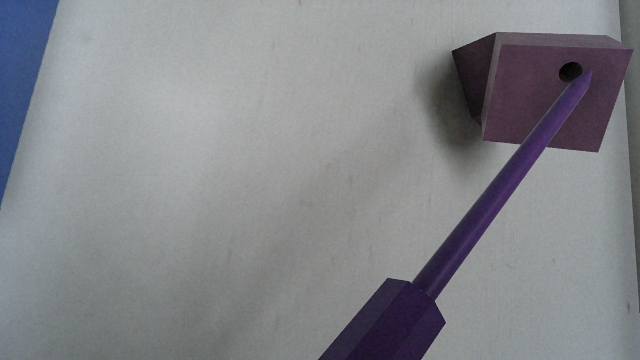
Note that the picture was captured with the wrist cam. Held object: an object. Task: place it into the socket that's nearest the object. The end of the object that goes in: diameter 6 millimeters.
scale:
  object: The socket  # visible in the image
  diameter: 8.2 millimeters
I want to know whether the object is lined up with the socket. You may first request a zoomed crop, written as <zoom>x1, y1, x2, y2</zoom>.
<zoom>510, 0, 640, 130</zoom>
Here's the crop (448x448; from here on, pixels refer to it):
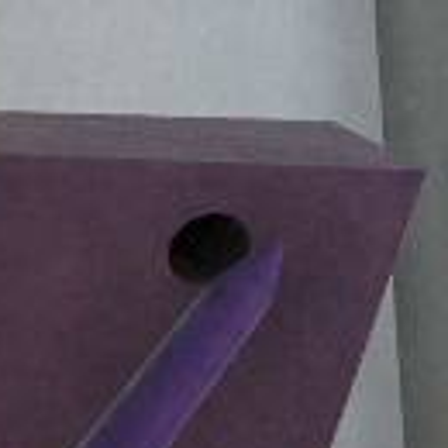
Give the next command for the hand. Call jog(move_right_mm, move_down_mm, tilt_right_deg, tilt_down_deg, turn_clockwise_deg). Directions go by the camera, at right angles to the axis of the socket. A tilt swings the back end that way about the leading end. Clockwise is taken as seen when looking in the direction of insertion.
jog(-3.2, 3.2, 23, -13, 0)
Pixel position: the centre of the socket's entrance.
[208, 249]
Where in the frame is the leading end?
[275, 247]
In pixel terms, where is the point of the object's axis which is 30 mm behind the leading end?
[181, 371]
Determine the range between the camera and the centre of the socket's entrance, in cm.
19.3 cm
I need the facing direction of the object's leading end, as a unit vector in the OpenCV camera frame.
[0.66, -0.54, 0.52]
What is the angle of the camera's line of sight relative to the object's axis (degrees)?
25°
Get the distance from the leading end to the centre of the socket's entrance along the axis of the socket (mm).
12.4 mm
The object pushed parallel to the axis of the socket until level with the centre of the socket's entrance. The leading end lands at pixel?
[248, 223]
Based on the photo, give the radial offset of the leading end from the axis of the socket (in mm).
4.5 mm
